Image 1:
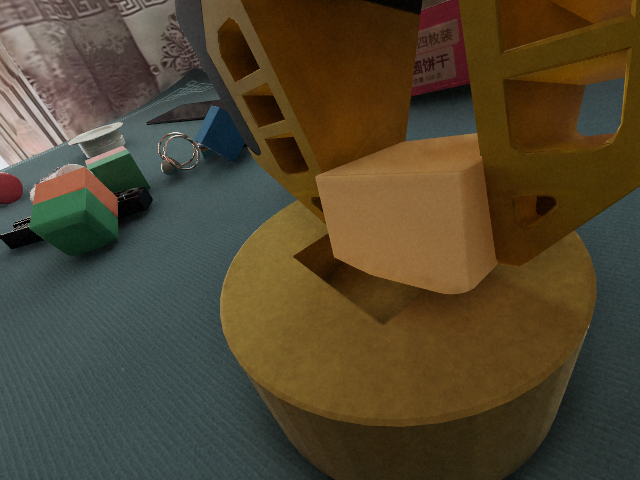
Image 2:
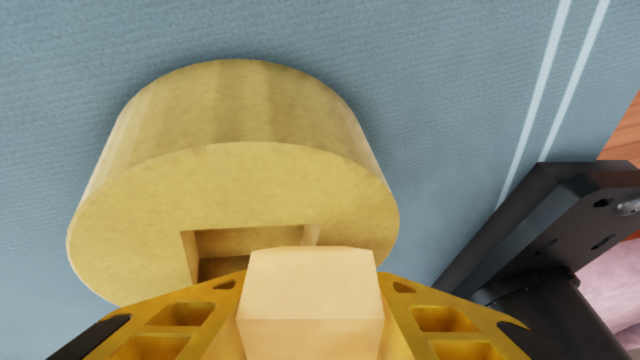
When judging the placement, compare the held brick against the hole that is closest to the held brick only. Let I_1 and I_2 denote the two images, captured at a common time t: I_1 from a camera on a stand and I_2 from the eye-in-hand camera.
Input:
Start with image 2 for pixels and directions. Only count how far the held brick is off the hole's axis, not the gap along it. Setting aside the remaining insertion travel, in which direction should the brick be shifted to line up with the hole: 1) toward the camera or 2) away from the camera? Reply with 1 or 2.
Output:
1

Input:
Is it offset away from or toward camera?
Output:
Away

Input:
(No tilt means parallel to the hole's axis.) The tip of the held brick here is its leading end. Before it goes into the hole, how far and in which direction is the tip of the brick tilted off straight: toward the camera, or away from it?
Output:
11° away from the camera

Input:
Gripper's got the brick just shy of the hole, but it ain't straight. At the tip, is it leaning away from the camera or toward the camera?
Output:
Away

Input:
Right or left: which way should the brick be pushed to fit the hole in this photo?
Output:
It should be pushed to the left.

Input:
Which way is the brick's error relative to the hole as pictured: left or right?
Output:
Right

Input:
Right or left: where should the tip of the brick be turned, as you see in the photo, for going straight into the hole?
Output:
left

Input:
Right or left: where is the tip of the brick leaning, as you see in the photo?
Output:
right

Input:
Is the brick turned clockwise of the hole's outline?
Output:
No.
